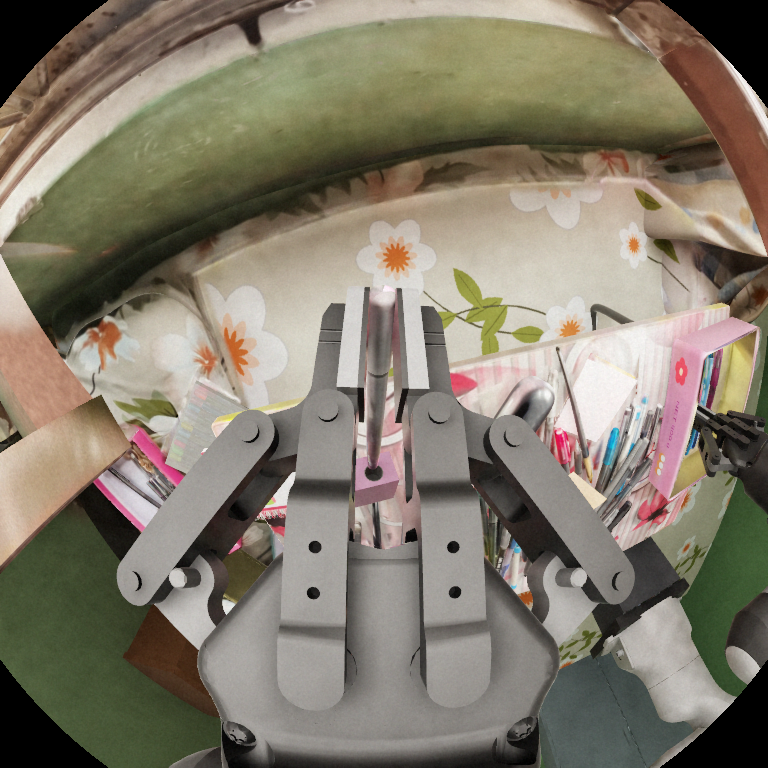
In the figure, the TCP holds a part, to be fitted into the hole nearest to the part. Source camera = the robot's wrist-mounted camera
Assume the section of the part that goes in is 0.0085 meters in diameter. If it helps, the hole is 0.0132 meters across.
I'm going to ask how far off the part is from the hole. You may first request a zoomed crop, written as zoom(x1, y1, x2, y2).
zoom(330, 420, 430, 520)
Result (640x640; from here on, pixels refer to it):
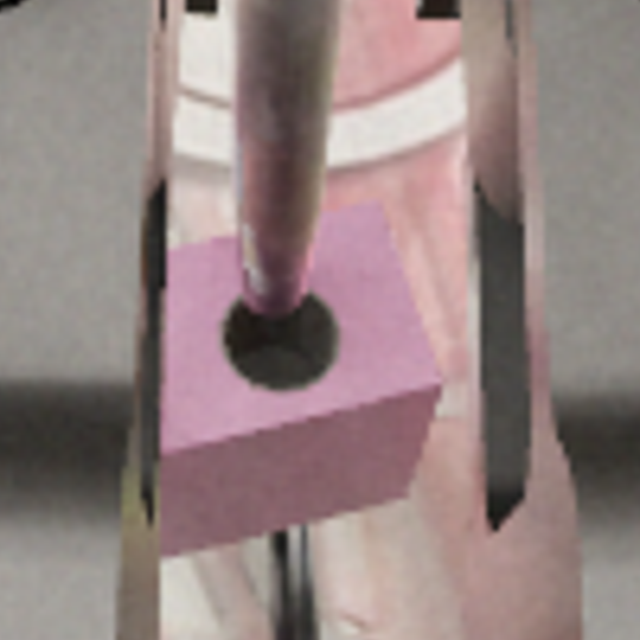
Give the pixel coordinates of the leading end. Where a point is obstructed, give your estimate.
[272, 291]
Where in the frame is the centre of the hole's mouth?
[280, 337]
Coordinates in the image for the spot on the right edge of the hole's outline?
[336, 344]
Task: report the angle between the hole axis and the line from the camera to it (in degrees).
22.5°
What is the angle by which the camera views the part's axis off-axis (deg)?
19.3°
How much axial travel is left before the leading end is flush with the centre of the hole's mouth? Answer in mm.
11.3 mm
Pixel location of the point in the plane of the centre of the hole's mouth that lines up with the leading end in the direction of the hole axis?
[267, 329]
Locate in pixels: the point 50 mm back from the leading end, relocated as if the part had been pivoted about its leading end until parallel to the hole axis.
[299, 76]
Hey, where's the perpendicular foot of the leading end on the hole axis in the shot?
[285, 299]
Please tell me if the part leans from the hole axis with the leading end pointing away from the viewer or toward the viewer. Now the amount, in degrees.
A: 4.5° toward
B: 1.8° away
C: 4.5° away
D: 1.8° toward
C
